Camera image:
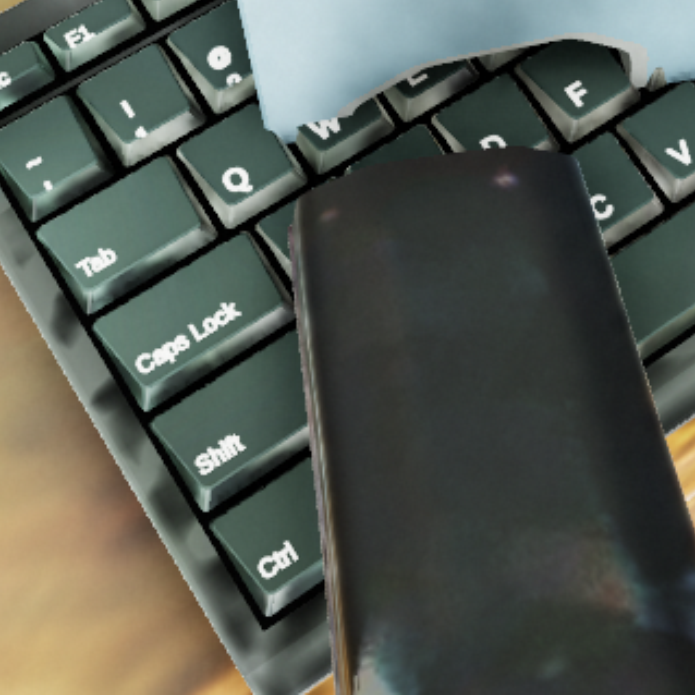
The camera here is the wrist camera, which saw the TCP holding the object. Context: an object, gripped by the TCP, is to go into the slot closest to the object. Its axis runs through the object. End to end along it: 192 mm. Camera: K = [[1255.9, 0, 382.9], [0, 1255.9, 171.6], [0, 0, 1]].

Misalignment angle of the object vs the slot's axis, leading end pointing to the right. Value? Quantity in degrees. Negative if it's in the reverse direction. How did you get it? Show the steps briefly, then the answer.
Leading end at (428, 175)
50 mm back along its center line: (473, 423)
If it were straight, that would be at (504, 401)
The difference has a component of 37.2 px to the left
At about 6.99 px/mm, that's 37.2 / 6.99 = 5.3 mm
Its tail end leans asin(5.3 / 50) = 6° that way, so its leading end points to the right
Answer: 6
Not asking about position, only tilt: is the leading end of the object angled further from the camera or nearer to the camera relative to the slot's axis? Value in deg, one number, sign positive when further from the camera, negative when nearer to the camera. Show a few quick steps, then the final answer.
If it were straight, the object would be seen about 43° from end-on
It's seen about 47° from end-on
Its tail end leans 47 - 43 = 4° further from the camera, so its leading end points nearer to the camera
Answer: -4
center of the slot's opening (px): (485, 95)
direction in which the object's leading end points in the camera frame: [-0.11, -0.71, 0.69]
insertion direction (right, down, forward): [-0.19, -0.64, 0.74]
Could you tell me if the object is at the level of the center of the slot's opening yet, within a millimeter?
no
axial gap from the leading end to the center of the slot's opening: 19.3 mm
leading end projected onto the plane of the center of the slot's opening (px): (405, 107)
